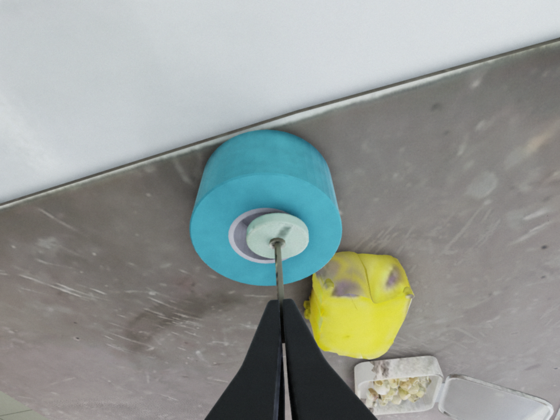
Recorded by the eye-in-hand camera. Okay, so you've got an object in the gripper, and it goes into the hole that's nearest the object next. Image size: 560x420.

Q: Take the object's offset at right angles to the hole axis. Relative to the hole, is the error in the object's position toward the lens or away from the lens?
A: Toward the lens
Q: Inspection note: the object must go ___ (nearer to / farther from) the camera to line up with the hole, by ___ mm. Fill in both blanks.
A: Farther from, 5.4 mm
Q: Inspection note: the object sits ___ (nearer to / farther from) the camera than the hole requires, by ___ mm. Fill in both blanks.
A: Nearer to, 5.4 mm
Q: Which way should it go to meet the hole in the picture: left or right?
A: Left
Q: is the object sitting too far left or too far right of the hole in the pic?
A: too far right
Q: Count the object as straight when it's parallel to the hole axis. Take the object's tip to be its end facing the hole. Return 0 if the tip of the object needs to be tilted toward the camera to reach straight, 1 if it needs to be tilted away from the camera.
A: 1
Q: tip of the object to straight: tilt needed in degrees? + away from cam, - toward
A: +11°
